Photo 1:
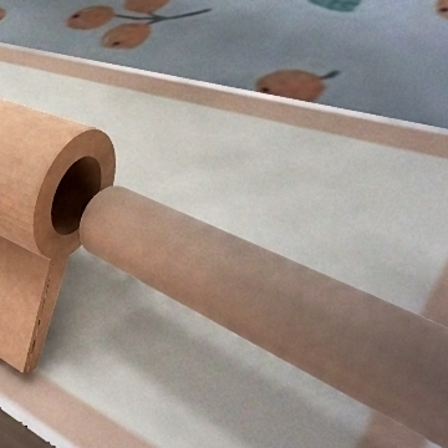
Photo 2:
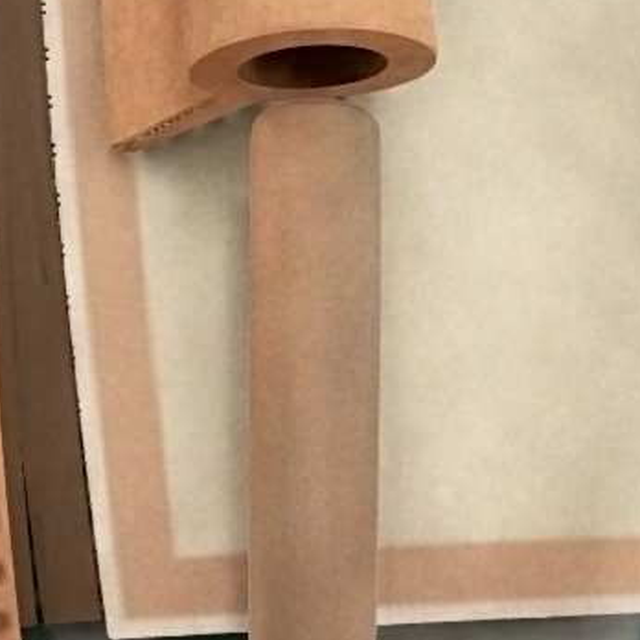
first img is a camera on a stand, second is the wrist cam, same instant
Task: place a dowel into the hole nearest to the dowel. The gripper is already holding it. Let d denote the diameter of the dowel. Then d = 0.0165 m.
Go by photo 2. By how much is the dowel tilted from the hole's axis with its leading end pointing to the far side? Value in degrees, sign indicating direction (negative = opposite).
1.4

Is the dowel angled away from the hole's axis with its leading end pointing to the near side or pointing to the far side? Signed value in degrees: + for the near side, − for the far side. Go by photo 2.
-1.4

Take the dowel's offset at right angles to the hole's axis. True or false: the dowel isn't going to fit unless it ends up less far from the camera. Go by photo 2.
True

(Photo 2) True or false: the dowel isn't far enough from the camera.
False

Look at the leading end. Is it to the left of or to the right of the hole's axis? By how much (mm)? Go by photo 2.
0.1 mm right

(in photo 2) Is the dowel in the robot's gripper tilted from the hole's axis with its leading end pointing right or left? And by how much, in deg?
4.4 degrees right

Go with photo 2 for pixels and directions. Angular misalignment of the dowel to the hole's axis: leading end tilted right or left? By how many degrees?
4.4 degrees right
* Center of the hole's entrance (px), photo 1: (77, 196)
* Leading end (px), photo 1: (93, 213)
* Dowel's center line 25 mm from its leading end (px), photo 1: (190, 261)
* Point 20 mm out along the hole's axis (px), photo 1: (156, 228)
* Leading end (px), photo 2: (316, 102)
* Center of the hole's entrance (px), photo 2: (312, 68)
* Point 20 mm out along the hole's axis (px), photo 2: (324, 219)
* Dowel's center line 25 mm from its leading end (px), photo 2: (315, 289)
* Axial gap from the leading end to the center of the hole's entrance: 3.5 mm
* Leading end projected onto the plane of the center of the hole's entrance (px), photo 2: (314, 77)
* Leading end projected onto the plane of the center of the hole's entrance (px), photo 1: (80, 208)

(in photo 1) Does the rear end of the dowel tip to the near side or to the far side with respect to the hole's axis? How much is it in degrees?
3.6 degrees to the near side

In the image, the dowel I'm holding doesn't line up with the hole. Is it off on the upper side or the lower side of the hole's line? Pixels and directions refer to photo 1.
lower

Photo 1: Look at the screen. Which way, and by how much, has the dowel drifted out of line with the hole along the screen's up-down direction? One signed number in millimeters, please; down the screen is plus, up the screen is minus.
+2.2 mm
